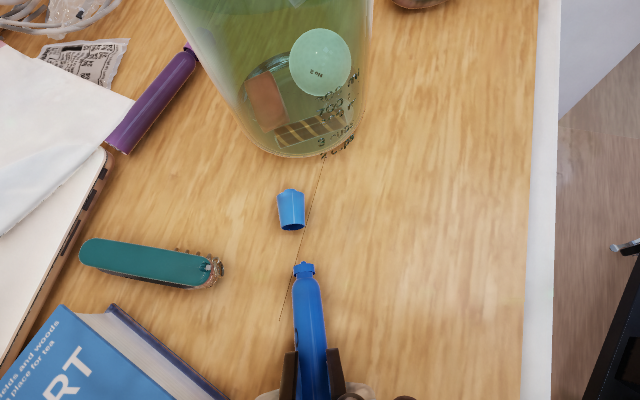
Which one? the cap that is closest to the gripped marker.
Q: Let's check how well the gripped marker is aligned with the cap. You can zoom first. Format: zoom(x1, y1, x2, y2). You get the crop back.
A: zoom(210, 200, 350, 340)
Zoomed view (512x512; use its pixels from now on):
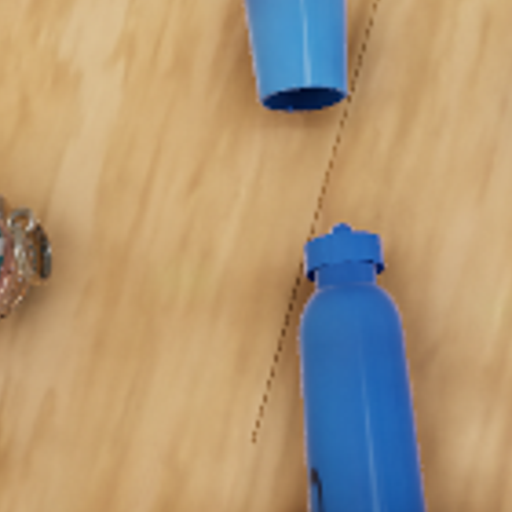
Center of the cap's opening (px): [304, 99]
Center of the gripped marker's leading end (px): [340, 223]
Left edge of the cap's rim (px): [263, 103]
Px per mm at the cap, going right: 5.8
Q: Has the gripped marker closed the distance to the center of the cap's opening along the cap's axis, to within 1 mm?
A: No
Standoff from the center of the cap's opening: 21.9 mm
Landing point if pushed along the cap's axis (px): [328, 97]
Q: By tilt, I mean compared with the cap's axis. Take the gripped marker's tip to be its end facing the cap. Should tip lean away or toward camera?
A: toward
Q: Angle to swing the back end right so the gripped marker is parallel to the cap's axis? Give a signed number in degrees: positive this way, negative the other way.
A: 0
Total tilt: 7°
